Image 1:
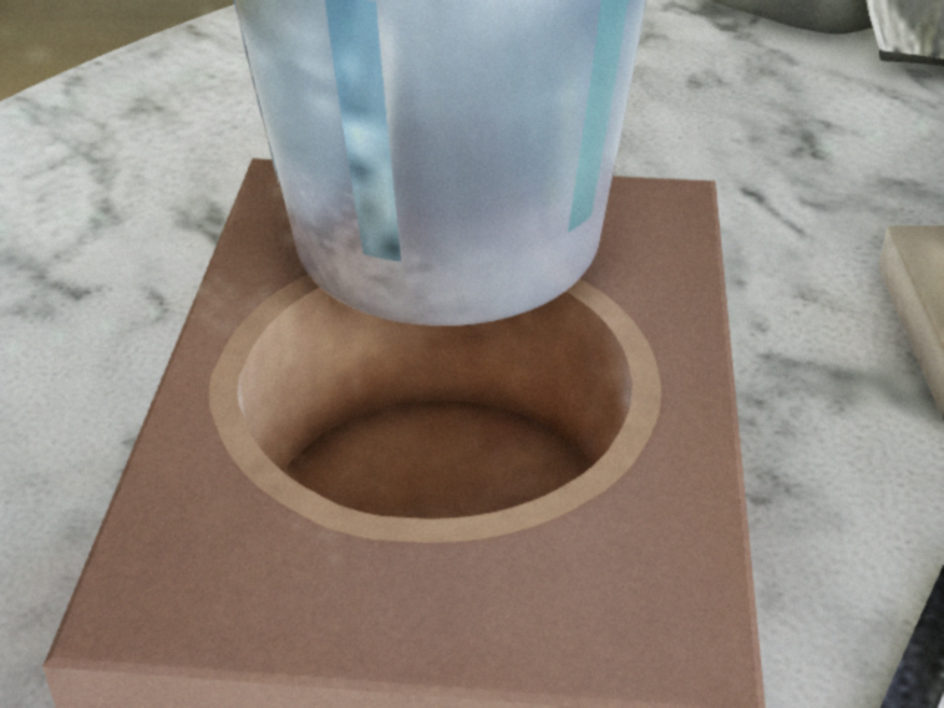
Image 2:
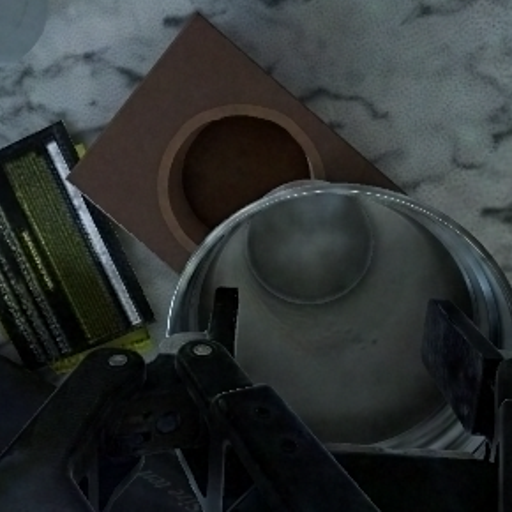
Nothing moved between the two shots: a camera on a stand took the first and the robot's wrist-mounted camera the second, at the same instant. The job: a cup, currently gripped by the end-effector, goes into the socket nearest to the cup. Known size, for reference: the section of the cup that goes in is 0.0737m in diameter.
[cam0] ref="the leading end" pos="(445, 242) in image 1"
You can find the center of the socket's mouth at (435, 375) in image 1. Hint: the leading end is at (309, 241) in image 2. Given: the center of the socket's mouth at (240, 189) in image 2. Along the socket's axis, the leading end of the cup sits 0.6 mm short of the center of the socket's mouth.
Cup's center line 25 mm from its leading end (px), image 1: (443, 139)
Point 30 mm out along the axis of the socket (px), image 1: (432, 245)
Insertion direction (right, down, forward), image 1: [0.00, 0.77, 0.64]
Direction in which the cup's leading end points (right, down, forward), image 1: [0.00, 0.78, 0.63]
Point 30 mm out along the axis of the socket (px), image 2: (235, 199)
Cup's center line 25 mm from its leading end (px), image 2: (313, 255)
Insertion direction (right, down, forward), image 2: [0.09, -0.17, 0.98]
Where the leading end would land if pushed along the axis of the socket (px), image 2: (309, 241)
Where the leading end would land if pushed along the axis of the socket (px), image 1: (445, 244)
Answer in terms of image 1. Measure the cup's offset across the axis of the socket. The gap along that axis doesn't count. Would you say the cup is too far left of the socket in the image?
No
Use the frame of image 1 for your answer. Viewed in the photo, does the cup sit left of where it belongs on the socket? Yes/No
No
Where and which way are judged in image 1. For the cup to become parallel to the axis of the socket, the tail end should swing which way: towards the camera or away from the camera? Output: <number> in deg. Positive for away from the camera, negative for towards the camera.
-0.8
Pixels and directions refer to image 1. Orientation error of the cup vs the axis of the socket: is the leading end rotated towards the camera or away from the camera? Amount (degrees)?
Towards, 0.8°
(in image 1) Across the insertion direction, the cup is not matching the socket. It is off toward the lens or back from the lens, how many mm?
Back from the lens, 43.5 mm.
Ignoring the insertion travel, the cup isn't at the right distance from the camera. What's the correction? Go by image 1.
Bring it closer to the camera.
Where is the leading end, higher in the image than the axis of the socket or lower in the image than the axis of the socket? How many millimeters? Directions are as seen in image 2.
Lower, 26.1 mm
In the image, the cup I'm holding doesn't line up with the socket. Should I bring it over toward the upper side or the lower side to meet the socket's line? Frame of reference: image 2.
upper
